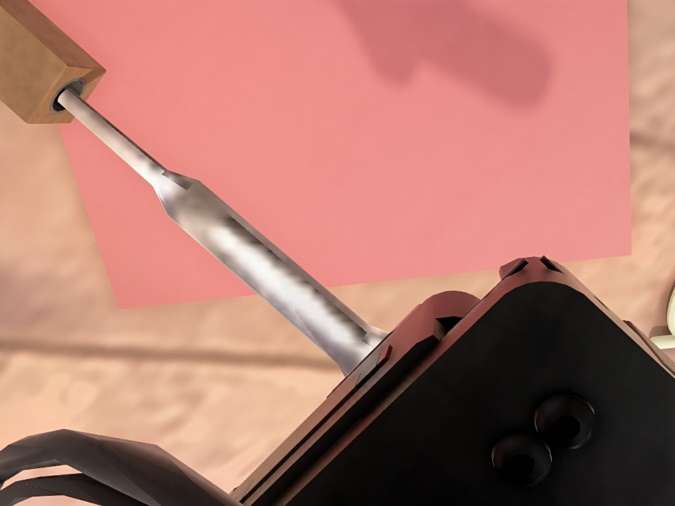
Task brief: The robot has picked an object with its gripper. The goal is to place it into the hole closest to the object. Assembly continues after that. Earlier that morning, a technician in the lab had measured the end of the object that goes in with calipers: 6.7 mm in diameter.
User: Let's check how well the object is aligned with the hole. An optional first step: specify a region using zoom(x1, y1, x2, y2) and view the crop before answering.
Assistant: zoom(20, 50, 170, 200)
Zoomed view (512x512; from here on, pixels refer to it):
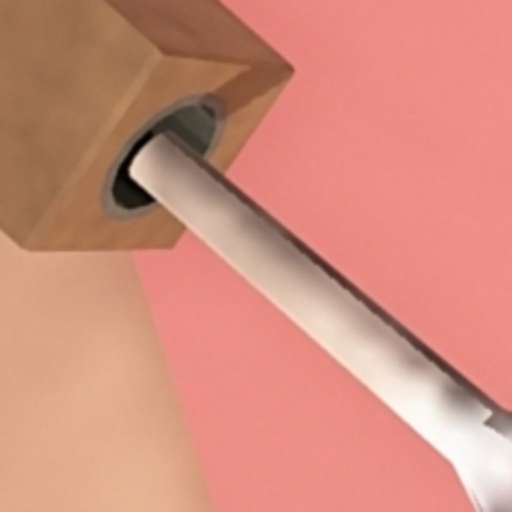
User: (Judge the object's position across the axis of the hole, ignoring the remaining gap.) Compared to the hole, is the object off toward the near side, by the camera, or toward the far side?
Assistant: Toward the near side, 2.6 mm.
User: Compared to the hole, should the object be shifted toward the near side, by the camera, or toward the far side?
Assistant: Toward the far side, 2.6 mm.
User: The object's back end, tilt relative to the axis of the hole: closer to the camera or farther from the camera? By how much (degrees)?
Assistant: 6.5 degrees farther
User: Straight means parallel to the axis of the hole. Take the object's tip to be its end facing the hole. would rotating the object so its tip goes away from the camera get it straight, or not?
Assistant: yes
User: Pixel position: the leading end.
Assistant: [151, 153]
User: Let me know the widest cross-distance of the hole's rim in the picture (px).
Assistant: 135
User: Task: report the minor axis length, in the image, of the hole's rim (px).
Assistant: 61
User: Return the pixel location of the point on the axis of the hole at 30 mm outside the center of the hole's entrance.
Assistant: [496, 451]
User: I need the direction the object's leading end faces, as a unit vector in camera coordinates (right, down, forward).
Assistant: [-0.75, -0.66, -0.11]
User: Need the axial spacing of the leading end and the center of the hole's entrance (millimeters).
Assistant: 0.4
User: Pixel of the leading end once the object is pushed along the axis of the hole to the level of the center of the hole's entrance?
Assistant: [147, 149]
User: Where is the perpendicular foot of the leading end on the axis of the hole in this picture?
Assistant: [169, 161]
